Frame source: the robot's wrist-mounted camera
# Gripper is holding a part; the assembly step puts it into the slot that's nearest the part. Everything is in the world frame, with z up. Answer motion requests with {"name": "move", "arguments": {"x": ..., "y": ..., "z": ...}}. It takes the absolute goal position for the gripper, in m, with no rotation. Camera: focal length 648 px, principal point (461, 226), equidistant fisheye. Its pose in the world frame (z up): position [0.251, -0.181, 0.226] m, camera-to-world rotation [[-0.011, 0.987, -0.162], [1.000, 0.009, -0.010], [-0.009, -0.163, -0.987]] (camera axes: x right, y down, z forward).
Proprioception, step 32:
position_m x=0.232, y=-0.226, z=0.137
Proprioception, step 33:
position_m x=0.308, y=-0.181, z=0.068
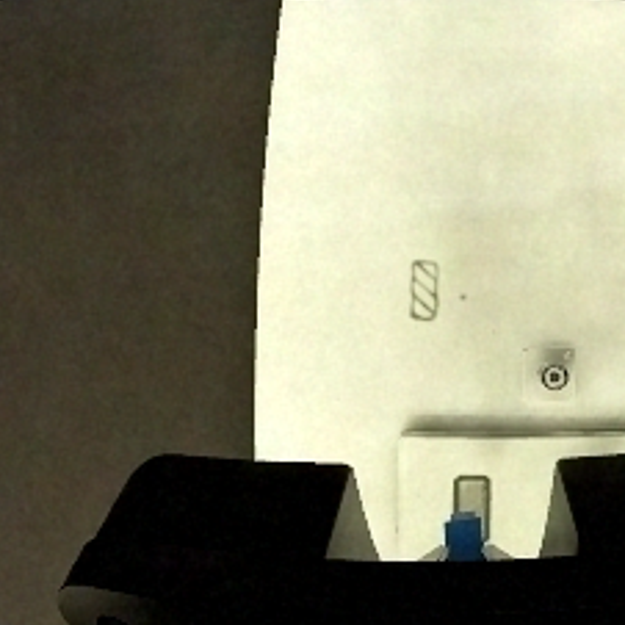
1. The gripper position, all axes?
x=0.308, y=-0.181, z=0.068

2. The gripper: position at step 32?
x=0.232, y=-0.226, z=0.137

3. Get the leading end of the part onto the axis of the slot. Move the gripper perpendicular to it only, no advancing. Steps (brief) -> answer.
Now at x=0.308, y=-0.181, z=0.068
Move by x=0.000, y=0.002, z=0.000
x: 0.308 + 0.000 = 0.308
y: -0.181 + 0.002 = -0.179
z: 0.068 + 0.000 = 0.068
Answer: {"name": "move", "arguments": {"x": 0.308, "y": -0.179, "z": 0.068}}
